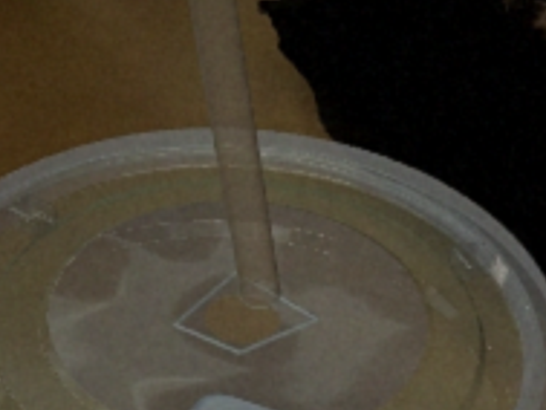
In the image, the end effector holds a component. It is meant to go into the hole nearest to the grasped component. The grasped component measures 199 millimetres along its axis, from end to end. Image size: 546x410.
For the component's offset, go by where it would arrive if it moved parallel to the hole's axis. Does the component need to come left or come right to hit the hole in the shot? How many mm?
Left, 2 mm
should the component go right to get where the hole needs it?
no
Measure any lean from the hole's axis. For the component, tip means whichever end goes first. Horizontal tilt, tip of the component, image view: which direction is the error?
Right
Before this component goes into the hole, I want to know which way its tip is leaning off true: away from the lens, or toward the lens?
Away from the lens
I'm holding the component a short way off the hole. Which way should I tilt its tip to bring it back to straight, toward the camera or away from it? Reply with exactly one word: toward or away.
toward
